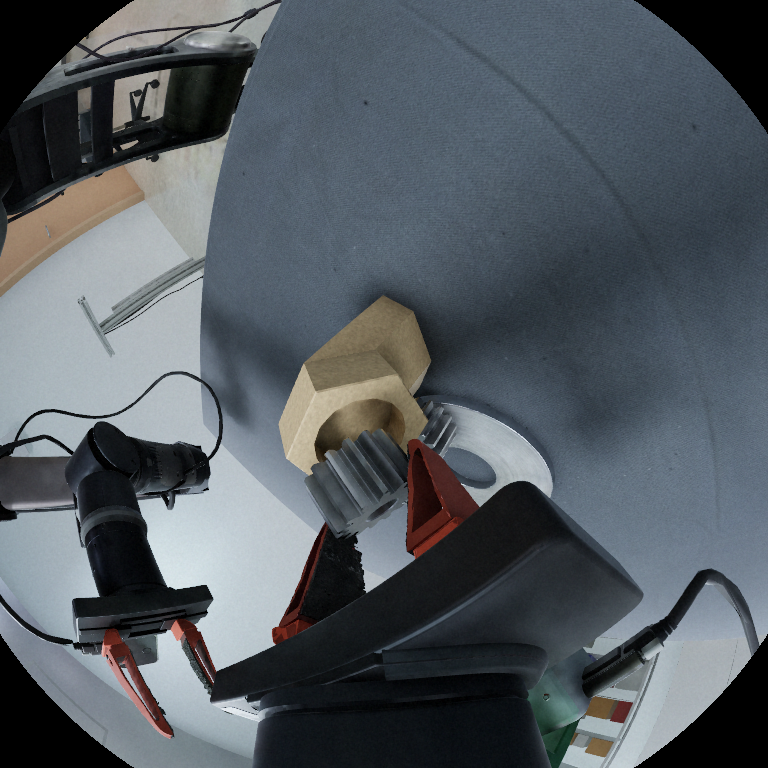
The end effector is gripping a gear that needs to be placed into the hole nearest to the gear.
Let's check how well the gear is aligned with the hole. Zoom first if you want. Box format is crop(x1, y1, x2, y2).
crop(240, 370, 450, 580)
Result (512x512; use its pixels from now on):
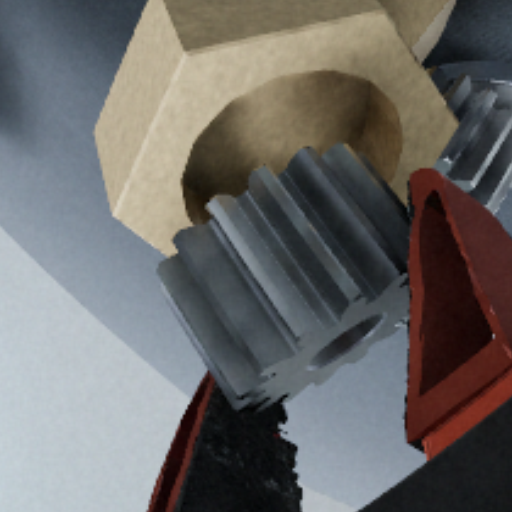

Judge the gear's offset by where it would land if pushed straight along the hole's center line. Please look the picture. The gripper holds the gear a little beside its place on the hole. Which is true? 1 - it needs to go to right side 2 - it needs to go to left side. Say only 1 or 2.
1

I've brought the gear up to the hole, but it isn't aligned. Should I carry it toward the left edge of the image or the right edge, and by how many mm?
The right edge, 9.7 mm

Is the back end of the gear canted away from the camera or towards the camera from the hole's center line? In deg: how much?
away, 21°

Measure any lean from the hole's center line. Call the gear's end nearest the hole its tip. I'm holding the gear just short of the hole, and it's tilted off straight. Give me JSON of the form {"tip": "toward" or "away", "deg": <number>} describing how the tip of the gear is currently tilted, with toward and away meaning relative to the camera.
{"tip": "toward", "deg": 21}

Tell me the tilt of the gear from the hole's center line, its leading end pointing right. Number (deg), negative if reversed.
-8

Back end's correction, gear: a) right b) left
b
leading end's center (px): [263, 225]
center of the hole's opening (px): [296, 170]
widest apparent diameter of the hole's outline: 232 px
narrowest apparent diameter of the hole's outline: 168 px
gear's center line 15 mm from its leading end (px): [311, 293]
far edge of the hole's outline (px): [329, 239]
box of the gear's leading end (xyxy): [156, 141, 362, 296]
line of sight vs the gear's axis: 68°
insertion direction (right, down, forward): [-0.39, -0.48, 0.79]
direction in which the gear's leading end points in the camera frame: [-0.57, -0.66, 0.49]
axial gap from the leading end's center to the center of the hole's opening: 9.4 mm
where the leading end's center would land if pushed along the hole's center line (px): [247, 190]
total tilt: 23°
